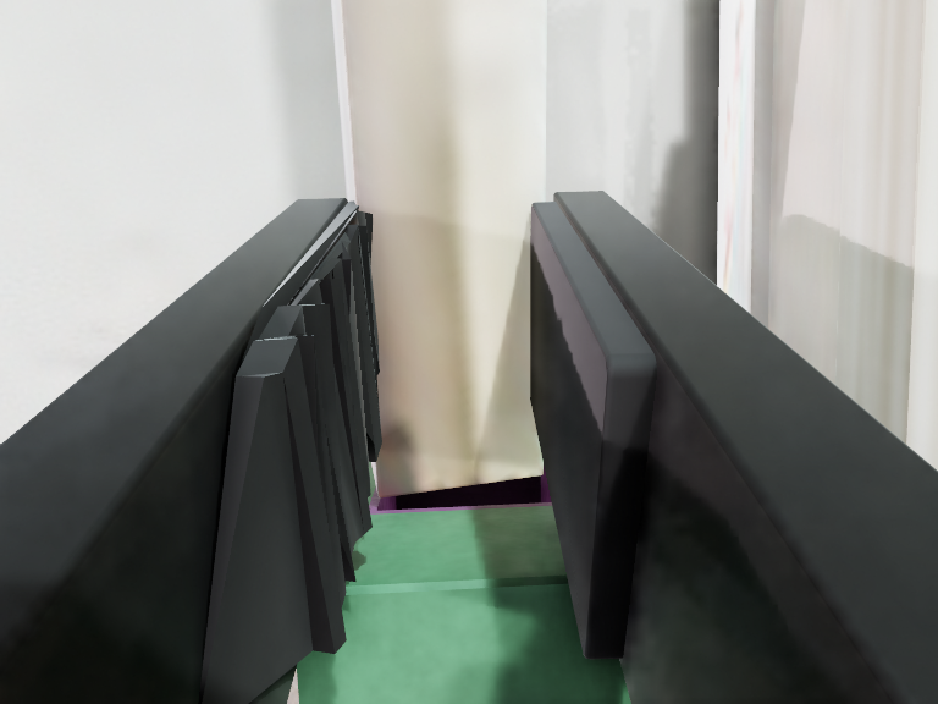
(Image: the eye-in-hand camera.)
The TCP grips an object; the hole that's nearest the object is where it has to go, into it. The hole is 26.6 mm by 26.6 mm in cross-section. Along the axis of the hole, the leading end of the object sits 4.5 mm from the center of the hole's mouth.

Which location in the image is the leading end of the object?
(446, 452)
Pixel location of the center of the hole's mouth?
(468, 477)
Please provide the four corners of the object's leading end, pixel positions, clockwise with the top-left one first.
(364, 431), (498, 416), (544, 476), (378, 499)
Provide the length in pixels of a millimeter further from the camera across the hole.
1.9
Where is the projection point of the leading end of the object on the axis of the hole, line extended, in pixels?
(467, 449)
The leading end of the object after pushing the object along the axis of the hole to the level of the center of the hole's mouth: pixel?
(447, 479)
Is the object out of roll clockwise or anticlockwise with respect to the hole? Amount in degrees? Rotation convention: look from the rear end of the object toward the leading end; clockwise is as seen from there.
Anticlockwise, 12 deg
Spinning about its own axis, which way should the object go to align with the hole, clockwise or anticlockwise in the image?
It should go clockwise.
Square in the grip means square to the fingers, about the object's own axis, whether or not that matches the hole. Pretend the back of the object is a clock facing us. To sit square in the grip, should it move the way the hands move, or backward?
It should move the way the hands move, 13°.
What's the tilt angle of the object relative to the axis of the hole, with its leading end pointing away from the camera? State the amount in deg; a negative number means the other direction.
+10
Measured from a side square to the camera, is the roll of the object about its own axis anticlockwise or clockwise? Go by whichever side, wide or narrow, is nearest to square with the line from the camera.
Anticlockwise
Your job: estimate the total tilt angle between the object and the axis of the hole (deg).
10 deg
